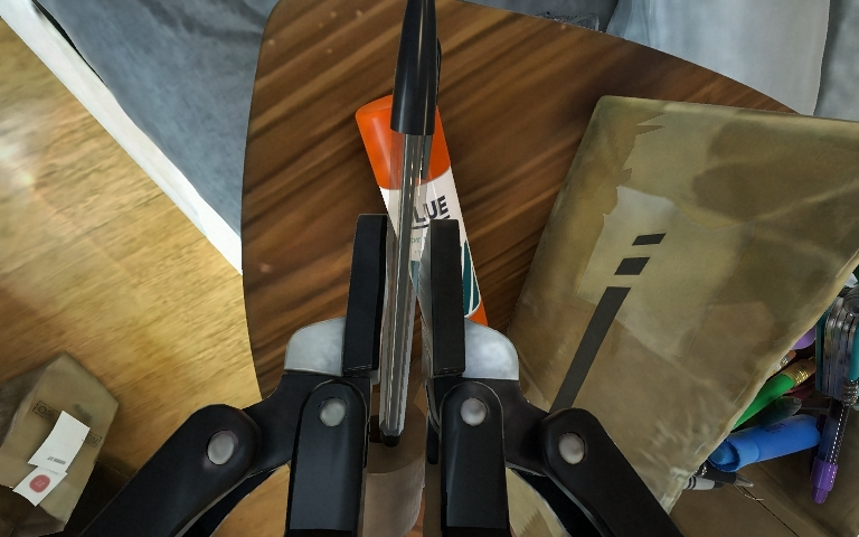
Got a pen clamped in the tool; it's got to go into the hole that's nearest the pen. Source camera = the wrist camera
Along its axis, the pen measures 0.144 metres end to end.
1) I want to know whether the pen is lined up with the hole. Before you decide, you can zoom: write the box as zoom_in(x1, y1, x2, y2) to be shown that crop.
zoom_in(300, 340, 460, 500)
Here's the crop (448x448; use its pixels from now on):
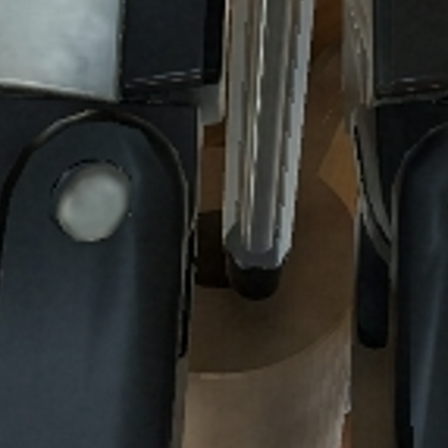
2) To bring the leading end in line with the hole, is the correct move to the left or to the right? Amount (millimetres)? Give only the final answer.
4 mm left
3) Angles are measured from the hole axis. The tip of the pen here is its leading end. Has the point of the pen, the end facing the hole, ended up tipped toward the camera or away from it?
Away from it
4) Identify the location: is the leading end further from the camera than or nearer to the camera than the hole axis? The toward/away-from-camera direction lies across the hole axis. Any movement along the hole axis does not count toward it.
Nearer
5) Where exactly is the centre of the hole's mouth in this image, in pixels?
(223, 247)
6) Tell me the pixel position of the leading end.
(253, 282)
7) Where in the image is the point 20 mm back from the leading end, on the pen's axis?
(260, 189)
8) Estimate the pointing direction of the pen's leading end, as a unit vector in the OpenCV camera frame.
[-0.10, 0.83, 0.55]
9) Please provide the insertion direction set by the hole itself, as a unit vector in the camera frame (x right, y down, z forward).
[-0.09, 0.89, 0.44]
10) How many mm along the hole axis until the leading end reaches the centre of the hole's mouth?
1 mm
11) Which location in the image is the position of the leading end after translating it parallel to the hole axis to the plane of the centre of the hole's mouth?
(253, 288)
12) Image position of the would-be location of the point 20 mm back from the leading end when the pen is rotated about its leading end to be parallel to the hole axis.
(261, 174)
